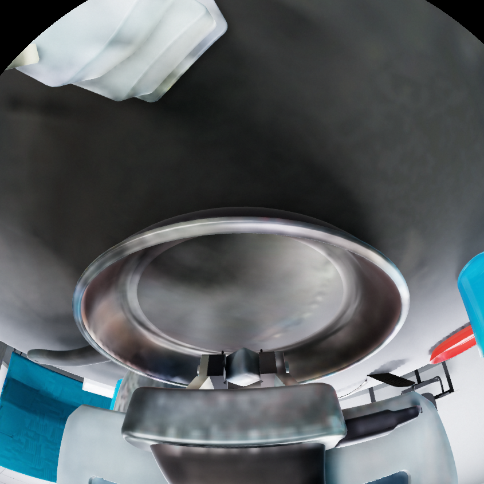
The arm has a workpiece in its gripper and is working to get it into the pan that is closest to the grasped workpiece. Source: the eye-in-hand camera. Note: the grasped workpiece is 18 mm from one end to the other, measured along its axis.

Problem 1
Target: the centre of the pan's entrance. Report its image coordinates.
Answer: (242,359)

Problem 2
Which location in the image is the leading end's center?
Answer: (243,354)

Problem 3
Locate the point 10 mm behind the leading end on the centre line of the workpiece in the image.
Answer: (243,368)

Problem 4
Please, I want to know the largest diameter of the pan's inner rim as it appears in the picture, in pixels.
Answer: 322 px

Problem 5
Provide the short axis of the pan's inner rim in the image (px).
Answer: 156 px

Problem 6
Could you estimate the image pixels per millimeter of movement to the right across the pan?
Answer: 1.4

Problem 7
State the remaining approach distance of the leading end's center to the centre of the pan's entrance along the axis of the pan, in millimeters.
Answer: 3.9 mm

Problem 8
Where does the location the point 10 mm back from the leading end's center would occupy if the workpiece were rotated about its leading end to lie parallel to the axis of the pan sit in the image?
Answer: (244,369)

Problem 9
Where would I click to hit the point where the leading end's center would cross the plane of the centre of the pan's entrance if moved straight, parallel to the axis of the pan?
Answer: (243,349)

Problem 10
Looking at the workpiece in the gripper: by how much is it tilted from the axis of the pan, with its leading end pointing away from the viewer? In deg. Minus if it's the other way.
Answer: 9

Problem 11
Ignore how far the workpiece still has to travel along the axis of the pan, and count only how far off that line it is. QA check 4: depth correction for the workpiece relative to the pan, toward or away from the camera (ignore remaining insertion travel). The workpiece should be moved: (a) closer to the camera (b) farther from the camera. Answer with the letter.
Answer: b

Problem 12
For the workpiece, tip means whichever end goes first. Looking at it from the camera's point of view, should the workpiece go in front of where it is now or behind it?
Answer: behind
